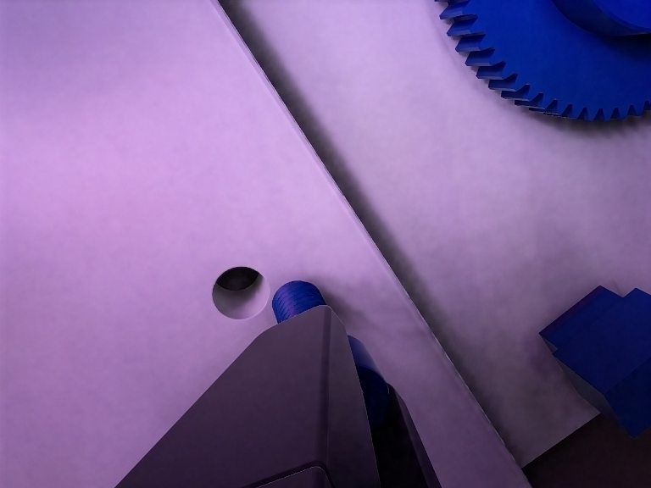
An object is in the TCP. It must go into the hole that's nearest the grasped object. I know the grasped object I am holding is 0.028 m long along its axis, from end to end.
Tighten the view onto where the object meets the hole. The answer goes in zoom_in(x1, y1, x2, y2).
zoom_in(130, 100, 420, 390)
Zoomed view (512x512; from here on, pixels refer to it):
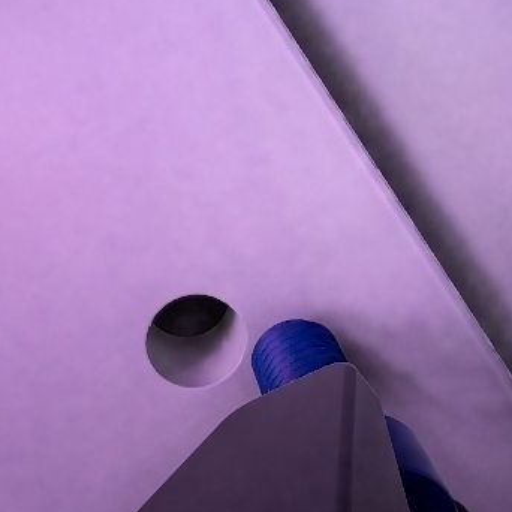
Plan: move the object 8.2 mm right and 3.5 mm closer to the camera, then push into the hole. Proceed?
No. That move goes the wrong way. Tilt the object's back end 7° closer to the camera, pivoting on its leading end. Shift the object 8.2 mm left and 3.5 mm closer to the camera. Then push it straight in.
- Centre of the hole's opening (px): (196, 342)
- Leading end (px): (294, 355)
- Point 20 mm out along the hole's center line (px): (215, 432)
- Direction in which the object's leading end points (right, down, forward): [-0.25, -0.38, 0.89]
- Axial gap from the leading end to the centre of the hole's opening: 2.3 mm
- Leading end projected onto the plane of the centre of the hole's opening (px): (291, 347)
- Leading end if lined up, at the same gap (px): (198, 350)
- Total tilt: 8°
